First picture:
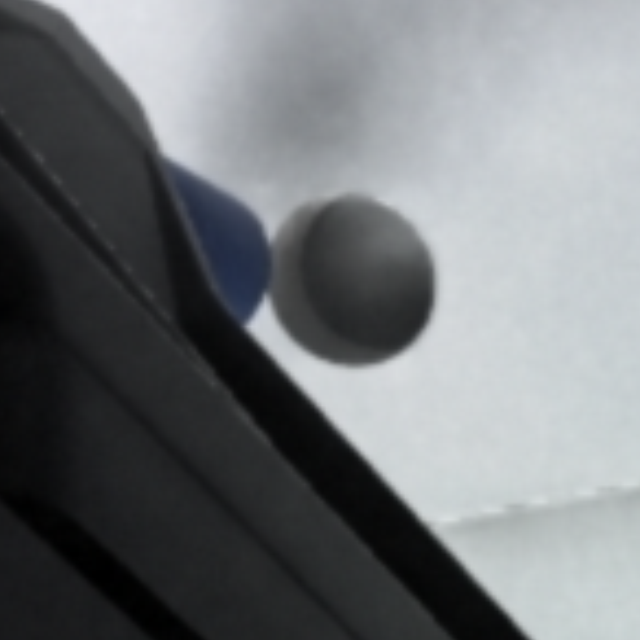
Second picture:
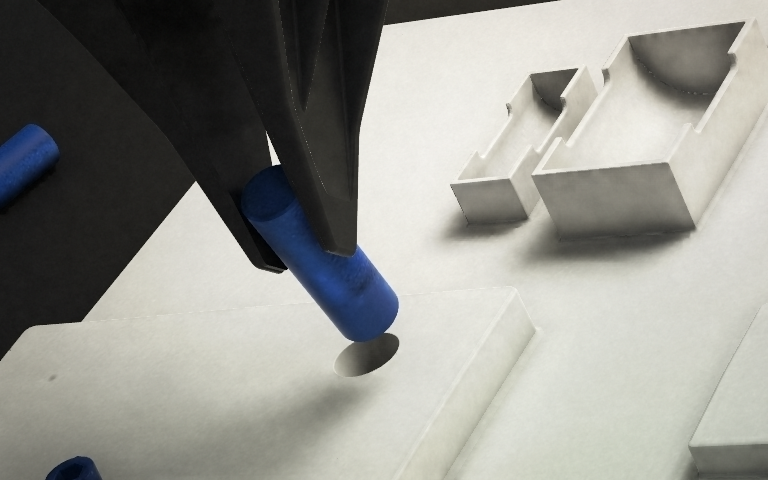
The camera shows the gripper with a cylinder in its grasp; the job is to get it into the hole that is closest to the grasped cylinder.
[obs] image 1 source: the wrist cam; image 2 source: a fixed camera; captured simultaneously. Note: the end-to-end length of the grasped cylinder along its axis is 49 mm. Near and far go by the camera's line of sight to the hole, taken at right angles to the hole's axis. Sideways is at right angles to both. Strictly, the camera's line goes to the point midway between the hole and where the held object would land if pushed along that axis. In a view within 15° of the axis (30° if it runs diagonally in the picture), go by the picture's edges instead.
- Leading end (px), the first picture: [193, 270]
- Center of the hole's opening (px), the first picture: [348, 279]
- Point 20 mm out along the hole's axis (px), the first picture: [297, 303]
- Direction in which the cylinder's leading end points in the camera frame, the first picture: [0.52, 0.32, 0.79]
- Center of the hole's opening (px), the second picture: [366, 354]
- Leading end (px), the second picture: [369, 314]
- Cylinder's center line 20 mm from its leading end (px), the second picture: [330, 265]
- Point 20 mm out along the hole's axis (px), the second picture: [333, 286]
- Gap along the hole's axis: 14.6 mm
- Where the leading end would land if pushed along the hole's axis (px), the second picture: [393, 364]
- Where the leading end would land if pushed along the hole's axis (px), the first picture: [238, 255]

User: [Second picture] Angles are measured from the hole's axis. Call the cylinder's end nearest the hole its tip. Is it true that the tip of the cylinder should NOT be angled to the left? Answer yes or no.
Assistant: no

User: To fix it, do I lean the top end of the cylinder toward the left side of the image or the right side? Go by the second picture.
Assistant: Right side

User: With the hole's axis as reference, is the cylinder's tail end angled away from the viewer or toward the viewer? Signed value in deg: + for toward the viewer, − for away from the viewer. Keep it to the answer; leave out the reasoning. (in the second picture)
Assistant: 18

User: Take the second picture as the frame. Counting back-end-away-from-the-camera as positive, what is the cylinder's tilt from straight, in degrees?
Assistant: -18 degrees

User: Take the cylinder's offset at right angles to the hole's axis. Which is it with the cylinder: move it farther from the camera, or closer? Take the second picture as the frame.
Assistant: Move it farther from the camera, 10.3 mm.

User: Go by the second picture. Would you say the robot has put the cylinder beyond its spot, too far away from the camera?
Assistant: No
